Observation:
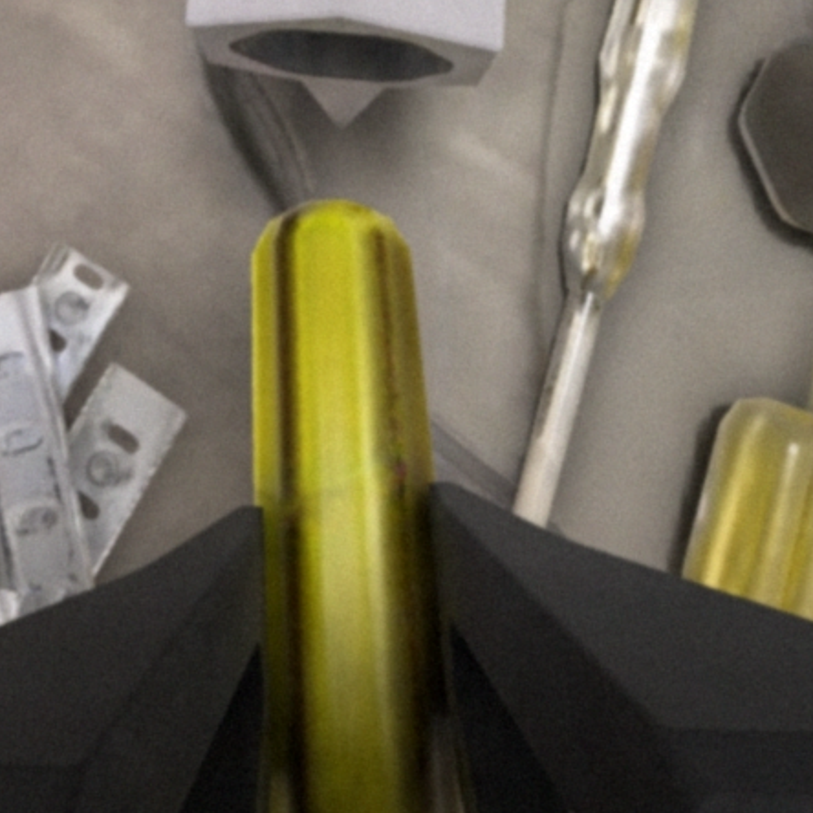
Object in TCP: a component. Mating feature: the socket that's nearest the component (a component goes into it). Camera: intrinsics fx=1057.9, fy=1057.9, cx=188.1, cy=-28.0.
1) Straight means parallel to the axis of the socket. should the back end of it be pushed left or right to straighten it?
left

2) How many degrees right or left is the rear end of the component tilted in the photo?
8° right.

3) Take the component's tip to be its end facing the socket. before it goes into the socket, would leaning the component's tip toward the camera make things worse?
no

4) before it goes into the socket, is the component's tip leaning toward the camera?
no

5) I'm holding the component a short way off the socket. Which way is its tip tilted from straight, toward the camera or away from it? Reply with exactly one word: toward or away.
away
